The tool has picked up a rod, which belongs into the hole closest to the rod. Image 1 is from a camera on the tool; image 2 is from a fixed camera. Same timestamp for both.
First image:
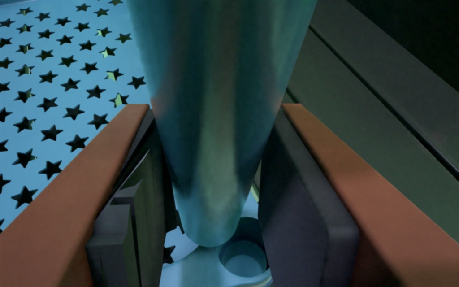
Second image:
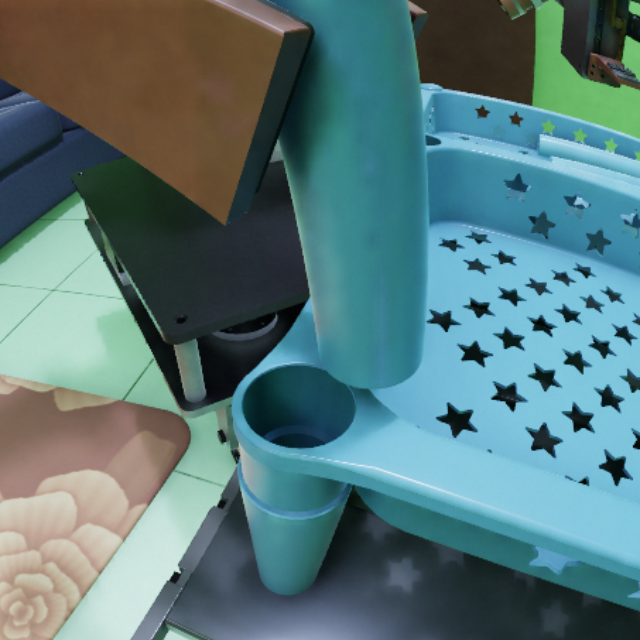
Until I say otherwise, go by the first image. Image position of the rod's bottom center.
(209, 219)
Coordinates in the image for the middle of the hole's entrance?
(246, 245)
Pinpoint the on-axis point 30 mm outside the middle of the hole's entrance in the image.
(251, 202)
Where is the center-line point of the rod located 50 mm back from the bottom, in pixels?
(213, 135)
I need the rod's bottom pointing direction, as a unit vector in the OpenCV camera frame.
[-0.07, 0.51, 0.86]
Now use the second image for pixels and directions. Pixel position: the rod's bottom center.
(371, 356)
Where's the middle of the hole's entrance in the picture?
(299, 401)
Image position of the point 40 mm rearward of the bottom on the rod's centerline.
(347, 110)
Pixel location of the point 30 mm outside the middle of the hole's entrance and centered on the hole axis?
(298, 241)
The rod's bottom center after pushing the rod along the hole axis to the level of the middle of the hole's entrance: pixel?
(367, 383)
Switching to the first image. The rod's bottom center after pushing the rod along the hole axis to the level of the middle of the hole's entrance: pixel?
(210, 227)
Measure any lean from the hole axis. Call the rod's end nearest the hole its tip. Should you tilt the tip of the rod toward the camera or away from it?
toward
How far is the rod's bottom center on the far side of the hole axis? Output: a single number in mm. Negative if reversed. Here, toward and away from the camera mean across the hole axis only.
6.0
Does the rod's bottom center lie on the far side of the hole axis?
Yes
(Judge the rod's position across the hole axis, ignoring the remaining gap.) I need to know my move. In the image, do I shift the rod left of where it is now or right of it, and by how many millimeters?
Right of it, 11.7 mm
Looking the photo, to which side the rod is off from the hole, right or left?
Left
